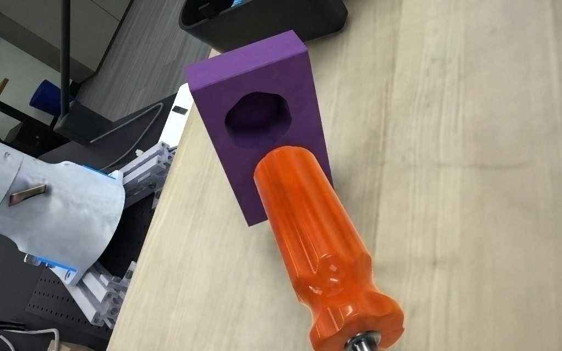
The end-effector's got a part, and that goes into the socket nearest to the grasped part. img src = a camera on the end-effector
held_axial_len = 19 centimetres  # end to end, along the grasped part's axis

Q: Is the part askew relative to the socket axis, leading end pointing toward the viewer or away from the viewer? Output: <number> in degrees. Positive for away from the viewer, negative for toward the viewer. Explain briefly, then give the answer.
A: Leading end at (283, 167)
50 mm back along its center line: (321, 252)
If it were straight, that would be at (322, 253)
The difference has a component of 1.0 px toward the viewer
At about 1.62 px/mm, that's 1.0 / 1.62 = 0.6 mm
Its rear end leans asin(0.6 / 50) = 1° that way, so its leading end points away from the viewer
Answer: 1
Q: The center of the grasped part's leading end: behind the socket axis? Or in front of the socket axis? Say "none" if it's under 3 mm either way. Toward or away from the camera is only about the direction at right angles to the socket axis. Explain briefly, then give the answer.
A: Leading end at (283, 167), socket at (258, 122)
Gap along the axis ≈ 24.4 mm
Pushed straight in, it lands at (269, 137)
Its miss has a component of 18.1 px away from the viewer
Scale that way ≈ 1.68 px/mm
Offset = 18.1 / 1.68 = 10.8 mm
Answer: behind
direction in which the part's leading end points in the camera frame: [-0.27, -0.62, 0.74]
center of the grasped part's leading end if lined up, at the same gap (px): (272, 152)
